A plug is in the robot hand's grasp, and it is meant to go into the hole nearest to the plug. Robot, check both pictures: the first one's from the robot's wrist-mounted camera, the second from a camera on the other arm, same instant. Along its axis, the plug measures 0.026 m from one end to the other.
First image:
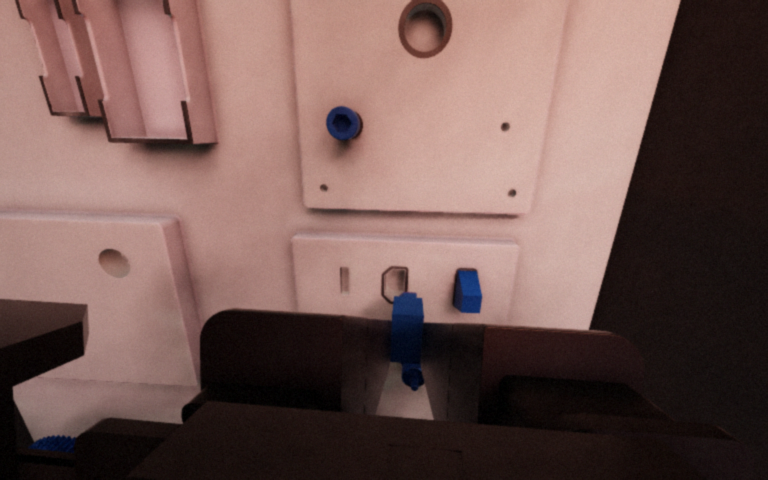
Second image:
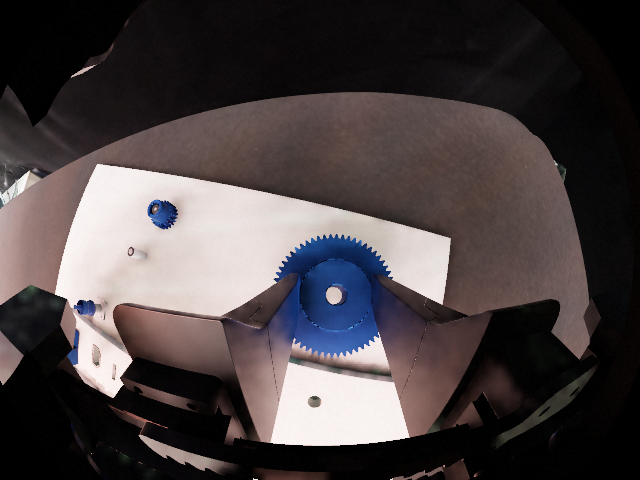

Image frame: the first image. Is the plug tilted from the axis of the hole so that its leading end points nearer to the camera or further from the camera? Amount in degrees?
5° further
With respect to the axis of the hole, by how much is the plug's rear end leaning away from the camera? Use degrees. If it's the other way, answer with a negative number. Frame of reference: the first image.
-5
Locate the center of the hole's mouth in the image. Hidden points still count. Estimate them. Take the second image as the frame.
(96, 356)
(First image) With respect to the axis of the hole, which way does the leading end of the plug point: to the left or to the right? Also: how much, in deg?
1° right
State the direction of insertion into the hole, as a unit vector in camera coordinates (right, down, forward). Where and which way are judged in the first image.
[0.06, -0.33, 0.94]
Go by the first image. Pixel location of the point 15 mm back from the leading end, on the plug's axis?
(406, 324)
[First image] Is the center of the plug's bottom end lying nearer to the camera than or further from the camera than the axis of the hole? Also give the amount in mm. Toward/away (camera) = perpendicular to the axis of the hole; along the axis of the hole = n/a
0.8 mm further
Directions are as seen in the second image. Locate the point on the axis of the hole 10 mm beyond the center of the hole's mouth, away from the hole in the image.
(88, 358)
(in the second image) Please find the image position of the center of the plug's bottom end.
(76, 355)
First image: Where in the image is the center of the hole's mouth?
(394, 285)
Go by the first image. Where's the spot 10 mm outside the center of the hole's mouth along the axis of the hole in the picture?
(394, 294)
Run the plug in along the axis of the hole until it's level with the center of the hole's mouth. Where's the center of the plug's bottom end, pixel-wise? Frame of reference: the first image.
(406, 287)
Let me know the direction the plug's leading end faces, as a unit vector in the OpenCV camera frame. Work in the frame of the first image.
[0.08, -0.25, 0.97]
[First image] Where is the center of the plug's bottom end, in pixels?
(406, 308)
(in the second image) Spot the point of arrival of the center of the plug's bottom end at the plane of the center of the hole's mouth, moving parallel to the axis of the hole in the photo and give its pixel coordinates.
(92, 353)
